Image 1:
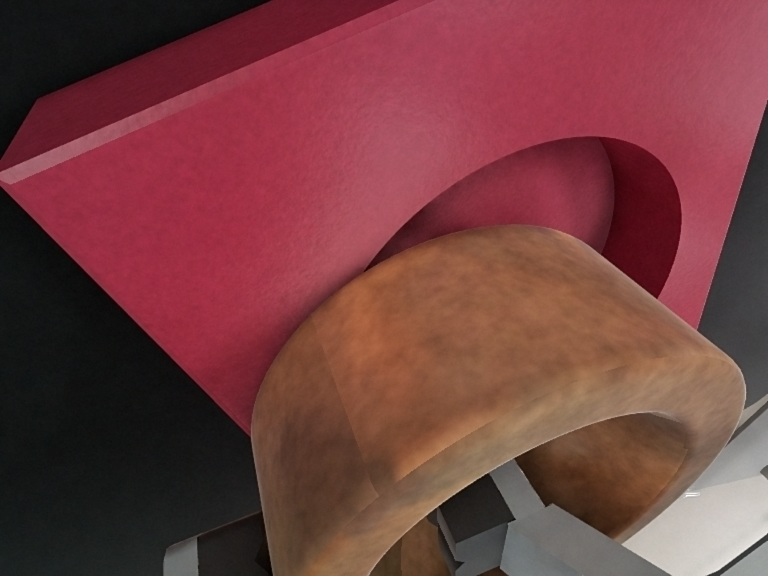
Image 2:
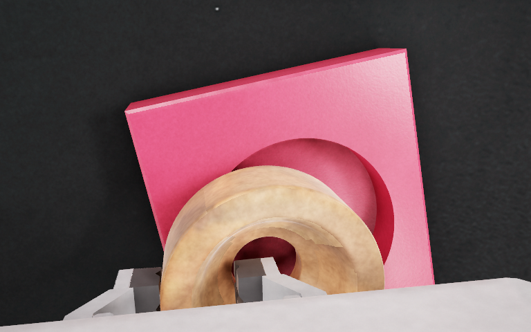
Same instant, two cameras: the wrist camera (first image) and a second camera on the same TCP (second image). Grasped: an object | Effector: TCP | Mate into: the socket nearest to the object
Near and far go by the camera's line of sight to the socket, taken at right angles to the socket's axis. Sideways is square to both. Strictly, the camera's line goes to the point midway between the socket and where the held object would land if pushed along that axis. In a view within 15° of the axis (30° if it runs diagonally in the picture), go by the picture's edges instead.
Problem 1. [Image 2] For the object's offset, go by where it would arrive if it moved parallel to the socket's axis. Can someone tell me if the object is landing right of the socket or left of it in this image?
It's landing left of it.

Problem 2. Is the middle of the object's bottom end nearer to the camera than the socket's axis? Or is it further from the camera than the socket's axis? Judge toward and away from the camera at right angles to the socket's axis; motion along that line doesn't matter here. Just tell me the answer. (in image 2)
further

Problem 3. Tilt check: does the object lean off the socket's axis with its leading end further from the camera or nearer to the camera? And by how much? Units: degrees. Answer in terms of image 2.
1° further

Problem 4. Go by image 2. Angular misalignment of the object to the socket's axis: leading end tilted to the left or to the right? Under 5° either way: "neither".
neither
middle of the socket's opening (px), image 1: [515, 330]
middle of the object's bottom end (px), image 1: [445, 388]
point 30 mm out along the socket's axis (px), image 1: [625, 455]
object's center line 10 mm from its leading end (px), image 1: [468, 427]
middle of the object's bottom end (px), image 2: [263, 259]
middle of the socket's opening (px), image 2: [302, 234]
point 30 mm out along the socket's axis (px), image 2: [323, 266]
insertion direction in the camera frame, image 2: [-0.18, -0.23, 0.96]
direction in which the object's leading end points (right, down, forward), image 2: [-0.16, -0.23, 0.96]
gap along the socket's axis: 0.8 mm
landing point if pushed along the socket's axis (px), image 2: [262, 258]
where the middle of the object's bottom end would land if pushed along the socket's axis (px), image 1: [443, 385]
